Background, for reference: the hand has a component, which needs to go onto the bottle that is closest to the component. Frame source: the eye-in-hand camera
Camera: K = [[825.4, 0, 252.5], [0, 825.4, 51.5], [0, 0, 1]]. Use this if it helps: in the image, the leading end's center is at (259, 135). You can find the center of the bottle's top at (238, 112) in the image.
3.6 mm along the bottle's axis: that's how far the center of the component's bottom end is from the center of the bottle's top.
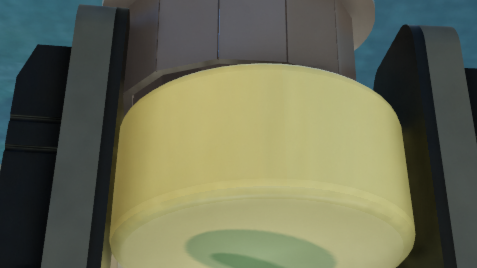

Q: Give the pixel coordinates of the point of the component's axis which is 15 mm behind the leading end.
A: (262, 235)

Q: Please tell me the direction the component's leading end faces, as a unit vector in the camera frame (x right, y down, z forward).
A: [-0.02, -0.83, 0.56]

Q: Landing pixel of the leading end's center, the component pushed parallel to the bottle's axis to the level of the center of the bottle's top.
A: (259, 113)

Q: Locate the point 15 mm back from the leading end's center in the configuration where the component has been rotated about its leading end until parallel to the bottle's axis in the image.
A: (260, 239)

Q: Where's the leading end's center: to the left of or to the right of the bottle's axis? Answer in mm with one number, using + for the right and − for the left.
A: 3

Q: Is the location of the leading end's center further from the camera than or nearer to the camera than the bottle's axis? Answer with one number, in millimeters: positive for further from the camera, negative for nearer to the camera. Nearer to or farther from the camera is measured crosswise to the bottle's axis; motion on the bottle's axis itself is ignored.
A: 0

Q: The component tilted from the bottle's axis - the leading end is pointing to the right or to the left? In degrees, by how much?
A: Left, 1 degree

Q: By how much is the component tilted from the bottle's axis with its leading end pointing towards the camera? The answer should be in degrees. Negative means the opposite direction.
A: -6
